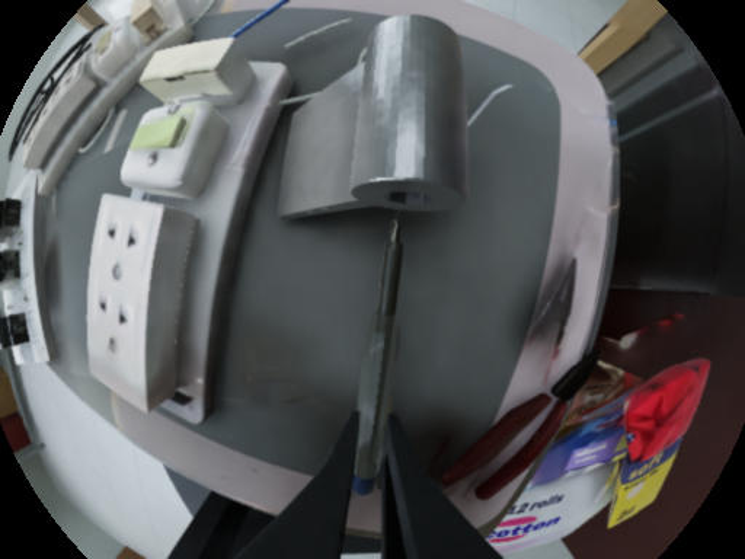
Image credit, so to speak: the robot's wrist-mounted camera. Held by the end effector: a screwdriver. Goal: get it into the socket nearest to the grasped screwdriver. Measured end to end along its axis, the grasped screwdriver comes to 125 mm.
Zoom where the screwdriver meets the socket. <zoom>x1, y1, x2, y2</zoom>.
<zoom>310, 150, 530, 370</zoom>
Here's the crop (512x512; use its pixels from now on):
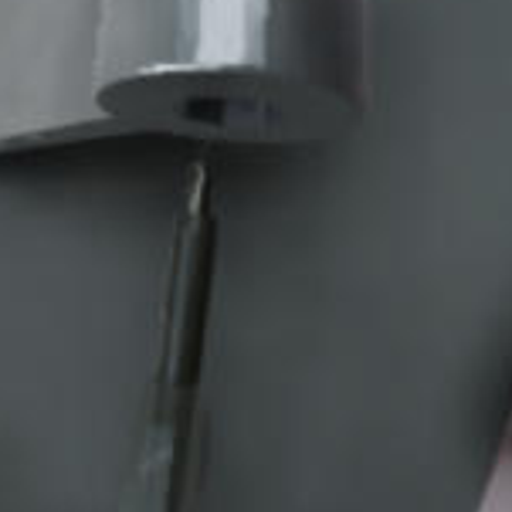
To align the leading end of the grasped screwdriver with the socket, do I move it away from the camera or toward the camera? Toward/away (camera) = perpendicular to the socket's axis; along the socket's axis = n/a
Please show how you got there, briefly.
Leading end at [203, 150], socket at [230, 112]
Gap along the axis ≈ 3.7 mm
Pushed straight in, it lands at [205, 121]
Its miss has a component of 10.9 px away from the camera
Scale that way ≈ 2.01 px/mm
Offset = 10.9 / 2.01 = 5.4 mm
So: toward
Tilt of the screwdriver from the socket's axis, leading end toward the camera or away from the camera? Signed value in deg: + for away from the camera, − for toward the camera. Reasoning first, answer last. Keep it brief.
If it were straight, the screwdriver would be seen about 79° from end-on
It's seen about 90° from end-on
Its tail end leans 90 - 79 = 11° away from the camera, so its leading end points toward the camera
So: -11
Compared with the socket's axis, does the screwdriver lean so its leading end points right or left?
right
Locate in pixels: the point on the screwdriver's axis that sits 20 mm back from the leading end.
[186, 306]
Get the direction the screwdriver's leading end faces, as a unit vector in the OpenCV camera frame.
[0.10, -0.97, -0.24]
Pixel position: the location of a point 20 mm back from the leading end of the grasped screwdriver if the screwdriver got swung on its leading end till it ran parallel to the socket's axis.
[191, 311]
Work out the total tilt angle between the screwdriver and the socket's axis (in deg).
11
